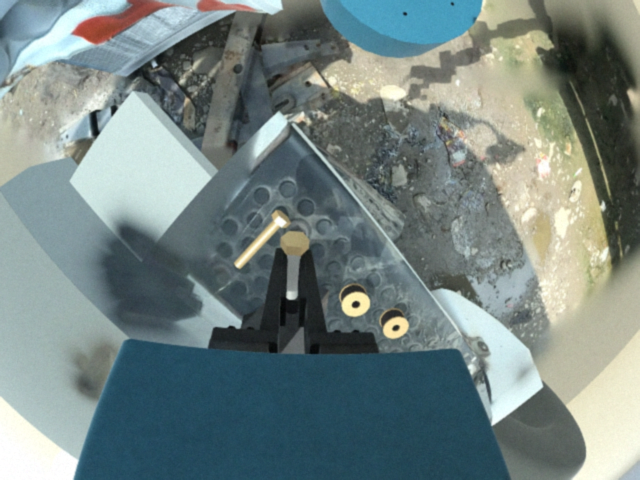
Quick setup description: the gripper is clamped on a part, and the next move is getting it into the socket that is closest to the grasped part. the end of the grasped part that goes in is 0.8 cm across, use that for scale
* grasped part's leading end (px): [291, 295]
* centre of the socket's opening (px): [292, 306]
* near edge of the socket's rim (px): [291, 313]
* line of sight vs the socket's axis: 39.8 deg
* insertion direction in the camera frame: [-0.09, 0.79, 0.61]
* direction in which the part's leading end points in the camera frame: [-0.10, 0.79, 0.60]
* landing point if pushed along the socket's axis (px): [291, 308]
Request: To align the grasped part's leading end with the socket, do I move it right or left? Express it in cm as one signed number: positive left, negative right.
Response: -0.07
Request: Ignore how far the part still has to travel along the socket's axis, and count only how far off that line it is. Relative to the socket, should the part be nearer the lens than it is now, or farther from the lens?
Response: Farther
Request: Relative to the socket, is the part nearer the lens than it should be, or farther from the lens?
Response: Nearer
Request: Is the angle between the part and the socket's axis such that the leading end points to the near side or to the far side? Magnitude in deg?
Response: near side, 0.5 deg
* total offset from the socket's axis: 0.19 cm
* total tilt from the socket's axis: 1.2 deg
